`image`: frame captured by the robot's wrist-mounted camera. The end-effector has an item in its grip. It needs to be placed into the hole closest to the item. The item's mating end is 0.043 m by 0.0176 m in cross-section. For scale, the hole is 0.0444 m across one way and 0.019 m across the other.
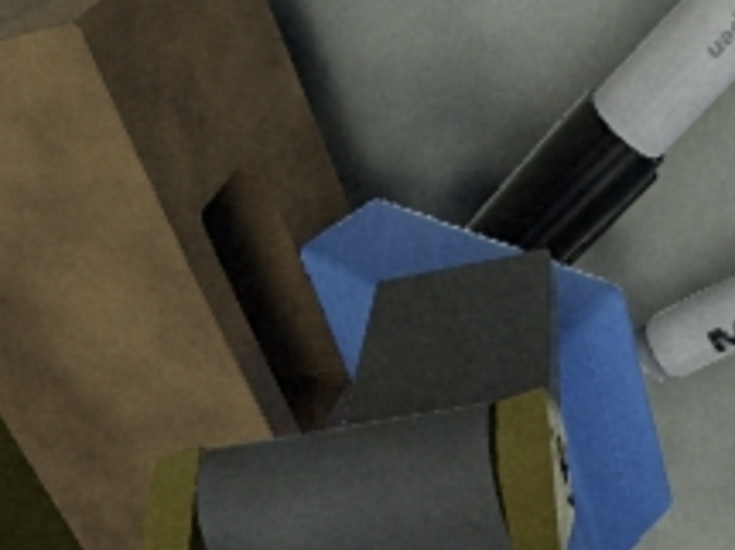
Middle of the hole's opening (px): (280, 302)
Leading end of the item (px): (375, 326)
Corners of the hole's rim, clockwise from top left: (252, 149), (351, 376), (309, 450), (197, 215)
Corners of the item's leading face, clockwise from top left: (293, 247), (374, 192), (446, 394), (376, 450)
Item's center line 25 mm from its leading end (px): (475, 374)
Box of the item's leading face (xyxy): [293, 192, 446, 450]
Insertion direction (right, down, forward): [-0.91, 0.11, 0.40]
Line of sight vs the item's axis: 42°
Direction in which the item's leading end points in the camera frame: [-0.66, -0.23, 0.71]
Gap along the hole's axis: 6.5 mm
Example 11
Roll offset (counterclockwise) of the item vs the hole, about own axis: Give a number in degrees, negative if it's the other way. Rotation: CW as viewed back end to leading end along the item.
1
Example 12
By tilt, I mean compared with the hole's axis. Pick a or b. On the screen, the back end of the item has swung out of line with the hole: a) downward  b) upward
a
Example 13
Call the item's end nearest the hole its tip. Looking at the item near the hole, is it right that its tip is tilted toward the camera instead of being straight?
No
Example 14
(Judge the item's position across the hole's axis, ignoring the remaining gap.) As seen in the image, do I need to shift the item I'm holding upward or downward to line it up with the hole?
upward
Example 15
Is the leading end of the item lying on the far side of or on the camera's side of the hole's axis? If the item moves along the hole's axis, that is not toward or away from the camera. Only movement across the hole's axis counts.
Far side
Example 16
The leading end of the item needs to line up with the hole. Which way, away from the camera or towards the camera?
Towards
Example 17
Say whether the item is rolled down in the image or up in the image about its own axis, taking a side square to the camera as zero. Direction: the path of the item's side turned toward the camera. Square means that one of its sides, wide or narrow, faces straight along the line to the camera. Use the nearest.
Up
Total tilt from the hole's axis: 30°
